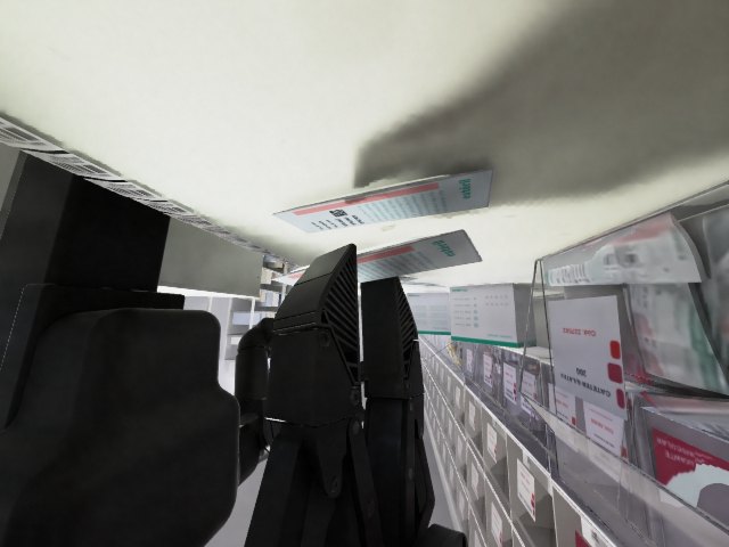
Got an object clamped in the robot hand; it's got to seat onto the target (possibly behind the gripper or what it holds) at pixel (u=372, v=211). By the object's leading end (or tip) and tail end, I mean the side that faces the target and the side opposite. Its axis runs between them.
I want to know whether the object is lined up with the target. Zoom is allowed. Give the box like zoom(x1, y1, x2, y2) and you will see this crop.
zoom(160, 50, 600, 490)
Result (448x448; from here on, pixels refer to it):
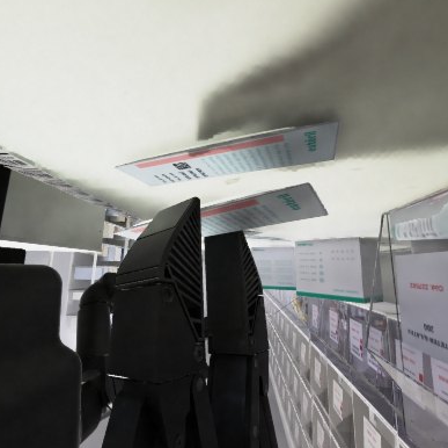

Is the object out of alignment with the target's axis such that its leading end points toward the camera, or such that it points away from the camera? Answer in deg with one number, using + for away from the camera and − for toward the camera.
9.0

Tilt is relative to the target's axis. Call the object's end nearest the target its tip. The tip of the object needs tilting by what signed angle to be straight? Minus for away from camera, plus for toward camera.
+9.0°

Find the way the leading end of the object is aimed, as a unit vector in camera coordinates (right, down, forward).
[0.03, -0.95, 0.32]

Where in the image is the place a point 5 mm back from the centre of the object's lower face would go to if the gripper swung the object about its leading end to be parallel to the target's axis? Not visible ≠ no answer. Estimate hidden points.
x=203, y=221

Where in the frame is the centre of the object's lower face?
x=204, y=212

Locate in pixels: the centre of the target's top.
x=216, y=163

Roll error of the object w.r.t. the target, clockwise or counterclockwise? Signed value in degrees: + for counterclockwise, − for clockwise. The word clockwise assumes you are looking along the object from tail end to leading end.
11.4

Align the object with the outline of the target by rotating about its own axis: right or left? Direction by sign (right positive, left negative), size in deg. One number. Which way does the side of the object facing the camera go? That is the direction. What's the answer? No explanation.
11.4

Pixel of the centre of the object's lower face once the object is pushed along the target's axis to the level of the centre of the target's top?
x=205, y=167

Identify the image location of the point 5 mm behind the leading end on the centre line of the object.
x=203, y=220

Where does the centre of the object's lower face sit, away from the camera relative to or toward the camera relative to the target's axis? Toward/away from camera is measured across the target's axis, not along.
away

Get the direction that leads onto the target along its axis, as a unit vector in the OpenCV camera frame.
[0.03, -0.98, 0.17]
